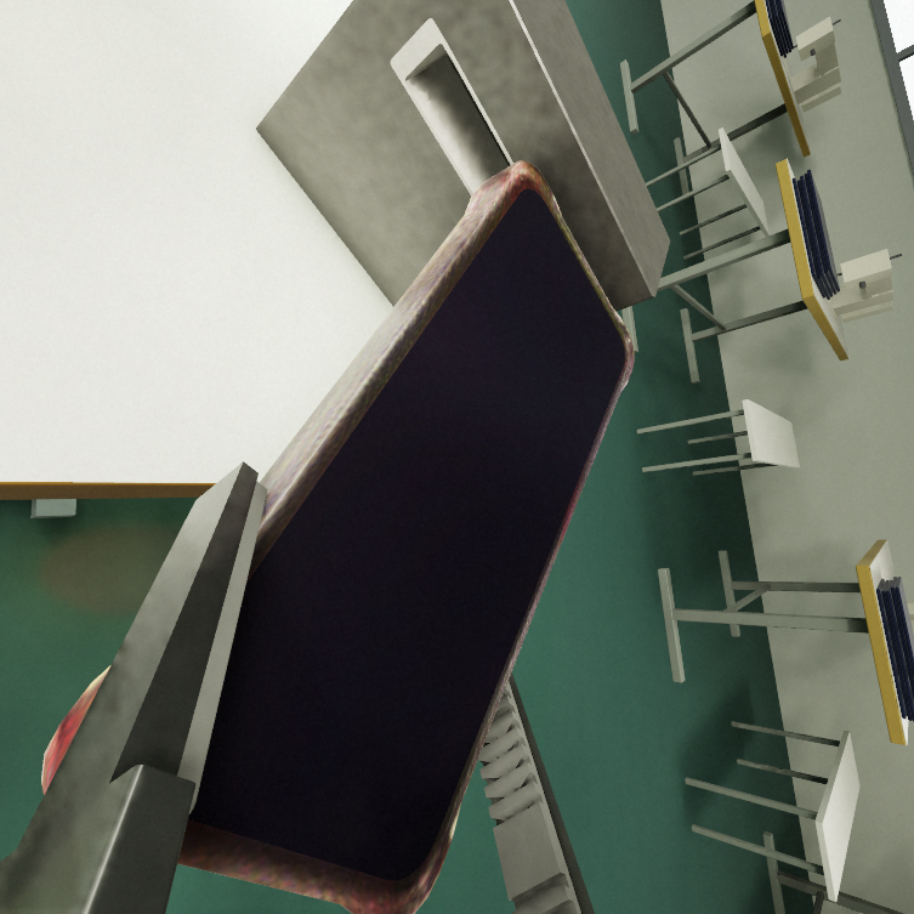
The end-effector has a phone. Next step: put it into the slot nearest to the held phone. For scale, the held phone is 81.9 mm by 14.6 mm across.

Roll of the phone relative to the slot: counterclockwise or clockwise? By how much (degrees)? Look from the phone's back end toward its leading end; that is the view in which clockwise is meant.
1° clockwise

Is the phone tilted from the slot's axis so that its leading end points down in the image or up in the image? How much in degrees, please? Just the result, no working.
8° up

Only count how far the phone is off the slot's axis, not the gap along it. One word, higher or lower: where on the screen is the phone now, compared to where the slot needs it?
lower

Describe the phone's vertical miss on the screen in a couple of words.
Too far down
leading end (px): (573, 267)
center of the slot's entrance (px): (497, 189)
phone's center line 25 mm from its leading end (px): (548, 314)
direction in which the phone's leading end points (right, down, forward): [0.43, -0.77, 0.47]
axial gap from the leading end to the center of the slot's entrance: 5.3 mm
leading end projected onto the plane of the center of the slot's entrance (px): (577, 260)
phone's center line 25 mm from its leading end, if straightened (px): (554, 307)
